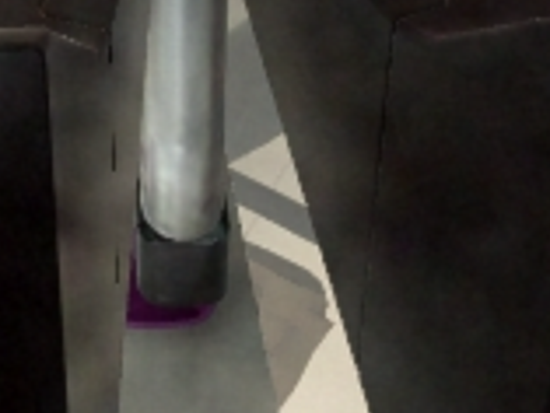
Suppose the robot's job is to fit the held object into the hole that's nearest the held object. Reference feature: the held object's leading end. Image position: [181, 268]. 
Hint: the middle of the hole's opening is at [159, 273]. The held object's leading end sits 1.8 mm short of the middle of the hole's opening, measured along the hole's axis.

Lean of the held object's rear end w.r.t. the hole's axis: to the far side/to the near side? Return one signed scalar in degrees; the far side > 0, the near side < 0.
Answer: 1

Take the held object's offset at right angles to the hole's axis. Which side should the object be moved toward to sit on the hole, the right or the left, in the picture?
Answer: left

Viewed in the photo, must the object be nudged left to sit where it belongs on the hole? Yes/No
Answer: Yes

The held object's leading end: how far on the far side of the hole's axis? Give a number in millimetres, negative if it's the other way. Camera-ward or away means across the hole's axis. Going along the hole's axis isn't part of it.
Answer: 0

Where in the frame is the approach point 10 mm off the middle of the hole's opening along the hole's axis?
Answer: [157, 229]

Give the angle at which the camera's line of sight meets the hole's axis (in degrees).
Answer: 35°

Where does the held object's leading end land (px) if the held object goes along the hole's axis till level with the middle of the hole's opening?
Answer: [181, 275]

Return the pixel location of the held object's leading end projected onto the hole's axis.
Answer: [159, 265]
